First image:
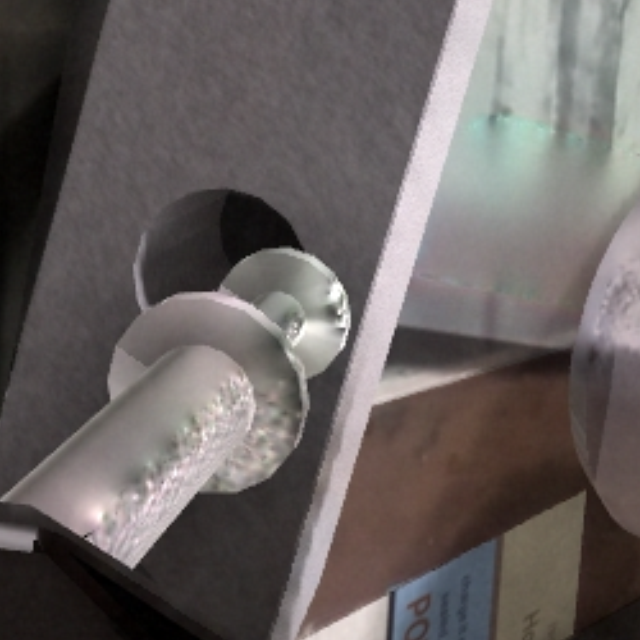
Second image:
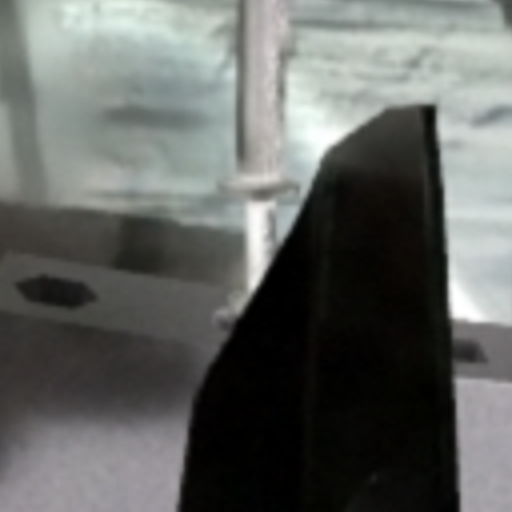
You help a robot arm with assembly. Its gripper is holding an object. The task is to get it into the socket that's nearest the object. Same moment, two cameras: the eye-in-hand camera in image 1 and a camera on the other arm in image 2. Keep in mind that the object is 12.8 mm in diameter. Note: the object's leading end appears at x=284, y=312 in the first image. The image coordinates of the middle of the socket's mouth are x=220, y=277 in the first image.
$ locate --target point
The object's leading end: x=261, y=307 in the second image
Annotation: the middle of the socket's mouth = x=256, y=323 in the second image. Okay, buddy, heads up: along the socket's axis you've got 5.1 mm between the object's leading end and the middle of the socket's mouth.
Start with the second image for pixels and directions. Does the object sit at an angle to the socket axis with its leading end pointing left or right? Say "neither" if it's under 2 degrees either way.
right
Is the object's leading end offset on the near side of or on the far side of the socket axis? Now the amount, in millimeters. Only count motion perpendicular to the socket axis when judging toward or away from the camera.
near side, 6.2 mm
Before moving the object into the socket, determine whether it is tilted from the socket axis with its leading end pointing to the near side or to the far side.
near side
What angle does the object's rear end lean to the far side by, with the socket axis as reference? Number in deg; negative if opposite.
+4
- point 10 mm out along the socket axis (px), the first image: x=191, y=297
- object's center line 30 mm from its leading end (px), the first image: x=137, y=463
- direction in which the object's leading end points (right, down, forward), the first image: [0.35, -0.19, 0.92]
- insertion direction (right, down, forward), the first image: [0.25, -0.07, 0.97]
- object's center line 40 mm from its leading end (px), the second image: x=262, y=33
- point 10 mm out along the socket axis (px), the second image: x=265, y=262
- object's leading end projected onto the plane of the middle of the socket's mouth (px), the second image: x=256, y=338
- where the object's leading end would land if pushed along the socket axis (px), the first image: x=295, y=301
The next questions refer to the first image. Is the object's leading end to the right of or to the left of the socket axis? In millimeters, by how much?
right, 6.0 mm
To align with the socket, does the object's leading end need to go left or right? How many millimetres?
left, 6.0 mm
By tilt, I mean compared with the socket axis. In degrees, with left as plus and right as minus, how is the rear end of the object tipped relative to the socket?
+6°
